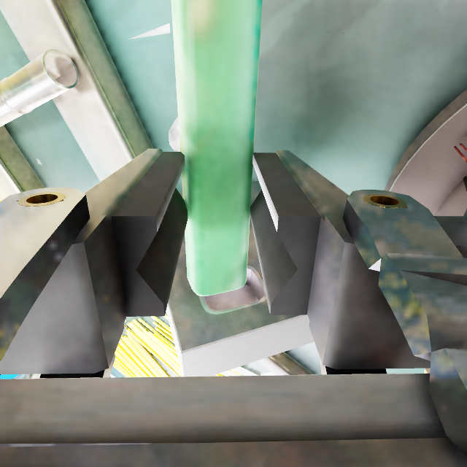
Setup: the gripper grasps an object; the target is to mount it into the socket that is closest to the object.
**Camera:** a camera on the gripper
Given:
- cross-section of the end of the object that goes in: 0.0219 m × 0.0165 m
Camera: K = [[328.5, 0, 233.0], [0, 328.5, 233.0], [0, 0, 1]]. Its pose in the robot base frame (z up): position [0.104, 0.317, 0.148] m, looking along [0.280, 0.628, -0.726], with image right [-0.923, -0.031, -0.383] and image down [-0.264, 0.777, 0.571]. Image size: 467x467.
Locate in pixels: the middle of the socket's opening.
(231, 288)

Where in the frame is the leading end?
(216, 282)

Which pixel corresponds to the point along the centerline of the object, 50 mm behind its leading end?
(216, 159)

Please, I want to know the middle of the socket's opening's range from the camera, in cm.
14.1 cm

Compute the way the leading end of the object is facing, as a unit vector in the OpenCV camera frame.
[-0.02, 0.88, 0.48]

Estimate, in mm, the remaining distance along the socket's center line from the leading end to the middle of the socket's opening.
7.7 mm

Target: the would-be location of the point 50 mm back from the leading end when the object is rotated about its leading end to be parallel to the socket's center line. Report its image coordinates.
(216, 170)

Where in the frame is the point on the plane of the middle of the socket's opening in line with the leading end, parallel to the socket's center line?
(216, 295)

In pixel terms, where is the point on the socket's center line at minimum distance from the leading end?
(232, 275)

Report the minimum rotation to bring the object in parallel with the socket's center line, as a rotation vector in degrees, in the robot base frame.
[-9, 0, -4]

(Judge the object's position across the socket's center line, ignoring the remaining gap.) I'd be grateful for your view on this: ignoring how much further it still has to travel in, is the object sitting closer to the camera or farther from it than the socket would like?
closer

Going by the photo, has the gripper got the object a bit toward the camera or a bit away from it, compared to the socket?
A bit toward the camera, 4.0 mm.

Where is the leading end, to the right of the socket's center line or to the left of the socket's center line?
left

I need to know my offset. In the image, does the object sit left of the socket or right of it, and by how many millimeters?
Left of it, 6.2 mm

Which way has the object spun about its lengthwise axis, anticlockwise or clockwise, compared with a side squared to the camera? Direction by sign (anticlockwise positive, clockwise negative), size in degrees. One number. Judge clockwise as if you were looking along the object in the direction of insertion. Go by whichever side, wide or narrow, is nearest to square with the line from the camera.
18.0

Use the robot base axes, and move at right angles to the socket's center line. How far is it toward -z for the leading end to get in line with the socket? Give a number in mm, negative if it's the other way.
6.1

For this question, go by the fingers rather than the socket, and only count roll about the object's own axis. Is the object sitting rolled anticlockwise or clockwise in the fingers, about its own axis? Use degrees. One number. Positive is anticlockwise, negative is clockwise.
18.9

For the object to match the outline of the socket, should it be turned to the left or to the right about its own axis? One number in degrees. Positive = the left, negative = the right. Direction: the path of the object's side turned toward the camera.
0.1

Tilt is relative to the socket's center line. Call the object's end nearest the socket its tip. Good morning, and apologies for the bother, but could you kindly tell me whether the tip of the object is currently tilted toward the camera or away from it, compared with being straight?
Toward

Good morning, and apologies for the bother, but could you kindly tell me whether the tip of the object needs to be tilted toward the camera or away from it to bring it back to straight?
Away

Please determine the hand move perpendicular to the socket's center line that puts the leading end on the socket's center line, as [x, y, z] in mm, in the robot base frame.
[-4.2, 0.0, -6.1]

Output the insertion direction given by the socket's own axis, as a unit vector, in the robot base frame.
[0.00, 1.00, 0.00]
